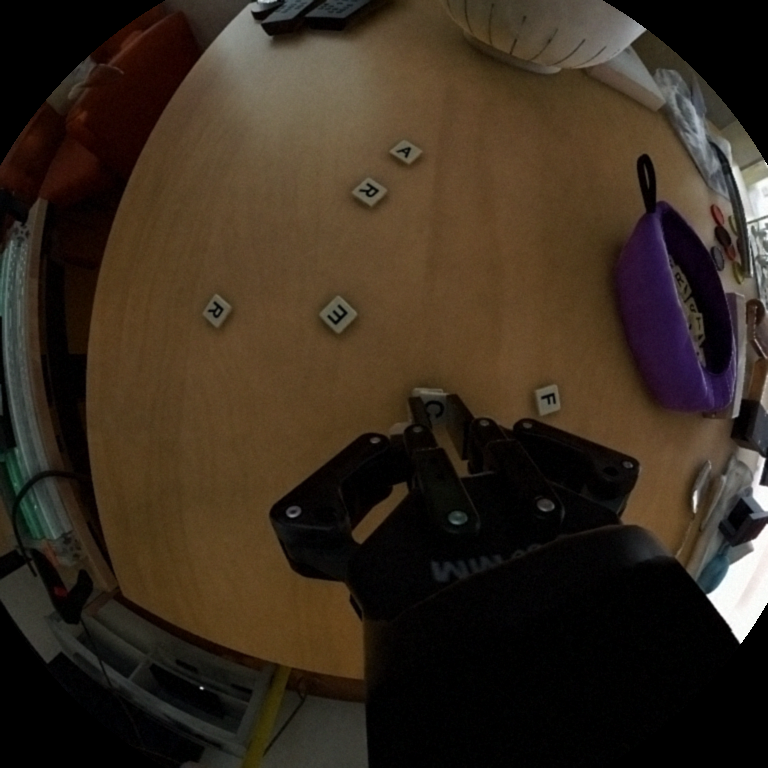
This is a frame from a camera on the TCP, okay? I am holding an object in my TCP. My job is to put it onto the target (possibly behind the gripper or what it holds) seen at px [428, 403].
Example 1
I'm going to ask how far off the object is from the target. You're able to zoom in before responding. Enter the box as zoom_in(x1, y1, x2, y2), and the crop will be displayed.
zoom_in(370, 350, 470, 450)
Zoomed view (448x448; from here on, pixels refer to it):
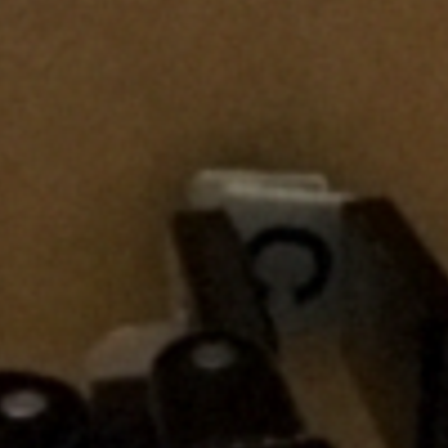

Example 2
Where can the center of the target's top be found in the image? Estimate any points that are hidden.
(260, 241)

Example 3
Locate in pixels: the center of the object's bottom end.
(279, 257)

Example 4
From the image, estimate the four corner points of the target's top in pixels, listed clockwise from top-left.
(196, 171), (329, 176), (322, 309), (190, 305)

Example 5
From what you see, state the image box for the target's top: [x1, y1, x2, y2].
[190, 171, 329, 309]

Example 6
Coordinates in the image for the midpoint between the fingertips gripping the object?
(278, 272)

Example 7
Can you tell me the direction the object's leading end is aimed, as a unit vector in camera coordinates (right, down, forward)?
[-0.04, -0.25, 0.97]

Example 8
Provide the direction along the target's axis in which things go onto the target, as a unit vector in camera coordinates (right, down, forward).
[0.02, -0.06, 1.00]

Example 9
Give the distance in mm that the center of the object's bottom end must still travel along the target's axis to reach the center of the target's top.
Unclear from nearly end-on: roughly 13 to 33 mm. A look from the side would help.

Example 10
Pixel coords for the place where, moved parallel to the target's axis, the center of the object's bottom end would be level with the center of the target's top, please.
(261, 240)

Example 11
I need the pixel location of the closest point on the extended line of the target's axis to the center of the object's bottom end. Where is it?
(277, 258)

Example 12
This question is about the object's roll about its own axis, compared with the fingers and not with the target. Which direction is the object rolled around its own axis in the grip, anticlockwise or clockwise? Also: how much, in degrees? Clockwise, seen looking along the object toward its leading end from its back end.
11 degrees clockwise

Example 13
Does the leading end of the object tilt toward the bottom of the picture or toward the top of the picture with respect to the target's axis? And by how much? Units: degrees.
Can't tell exactly from this view: probably between 37 degrees up and 1 degree up. I'd look again from closer, or from another side.

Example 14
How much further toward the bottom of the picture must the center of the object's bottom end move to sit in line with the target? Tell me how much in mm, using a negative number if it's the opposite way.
0.1

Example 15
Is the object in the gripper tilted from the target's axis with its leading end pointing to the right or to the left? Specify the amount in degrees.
Hard to tell from this view: somewhere between 31 degrees left and 5 degrees right. A closer look or another angle would help.

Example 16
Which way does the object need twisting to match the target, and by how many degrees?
Counterclockwise, 5°

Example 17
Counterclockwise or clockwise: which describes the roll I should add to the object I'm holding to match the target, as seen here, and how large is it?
Counterclockwise, 5°.

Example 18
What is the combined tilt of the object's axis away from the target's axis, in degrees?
11

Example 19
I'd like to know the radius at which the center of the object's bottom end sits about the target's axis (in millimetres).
0.3
